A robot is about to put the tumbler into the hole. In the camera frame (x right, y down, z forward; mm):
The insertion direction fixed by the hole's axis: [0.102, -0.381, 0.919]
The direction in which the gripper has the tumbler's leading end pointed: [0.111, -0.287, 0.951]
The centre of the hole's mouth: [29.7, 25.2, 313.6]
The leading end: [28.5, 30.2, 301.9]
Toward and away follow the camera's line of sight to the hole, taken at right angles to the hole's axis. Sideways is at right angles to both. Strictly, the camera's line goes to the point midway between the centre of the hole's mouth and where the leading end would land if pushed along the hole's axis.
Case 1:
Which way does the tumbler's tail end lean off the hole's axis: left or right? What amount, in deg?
1 deg left
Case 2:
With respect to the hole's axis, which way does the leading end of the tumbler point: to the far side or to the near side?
Far side
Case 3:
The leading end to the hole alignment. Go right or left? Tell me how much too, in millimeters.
0 mm
